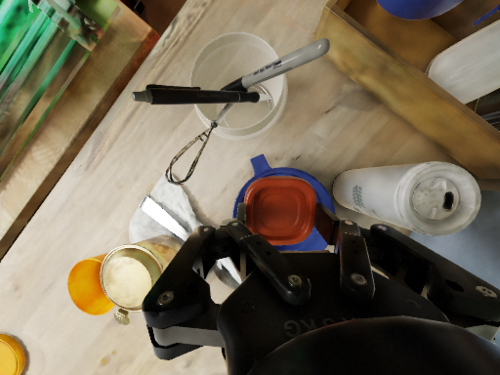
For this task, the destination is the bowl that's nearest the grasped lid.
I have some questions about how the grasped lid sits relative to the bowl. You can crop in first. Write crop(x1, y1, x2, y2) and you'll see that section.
crop(150, 110, 370, 330)
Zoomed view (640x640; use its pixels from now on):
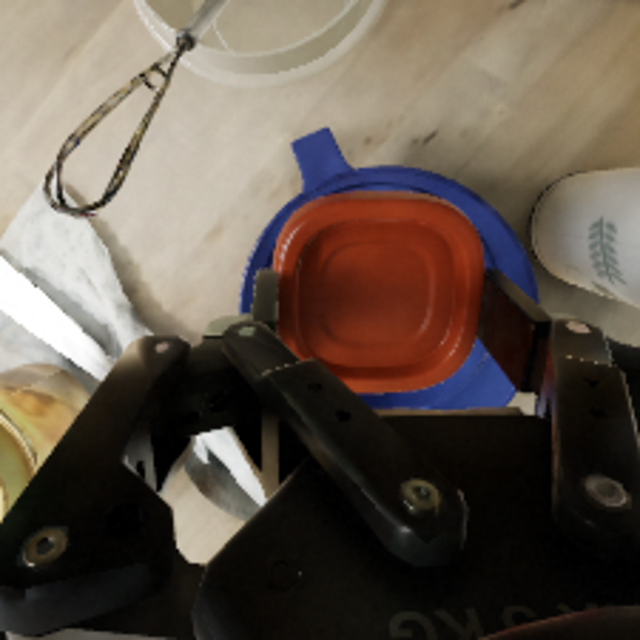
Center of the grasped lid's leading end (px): x=374, y=291
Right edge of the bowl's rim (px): x=534, y=318
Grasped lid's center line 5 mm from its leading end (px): x=377, y=297
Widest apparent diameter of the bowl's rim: 290 px
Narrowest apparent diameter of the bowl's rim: 279 px
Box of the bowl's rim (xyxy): [244, 173, 532, 453]
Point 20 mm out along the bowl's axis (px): x=392, y=330
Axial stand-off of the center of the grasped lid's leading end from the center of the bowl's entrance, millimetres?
Hard to tell when looking along the axis: probably 1 to 20 mm. A look from the side would settle it.
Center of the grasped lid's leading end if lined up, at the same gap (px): x=389, y=323
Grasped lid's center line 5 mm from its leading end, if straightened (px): x=375, y=294
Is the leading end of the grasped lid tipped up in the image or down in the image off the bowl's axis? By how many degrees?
Up, 12°
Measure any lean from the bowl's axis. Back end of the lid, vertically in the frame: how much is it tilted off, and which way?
12°, down
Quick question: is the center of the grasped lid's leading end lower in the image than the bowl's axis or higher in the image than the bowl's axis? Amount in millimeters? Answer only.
Higher, 11 mm
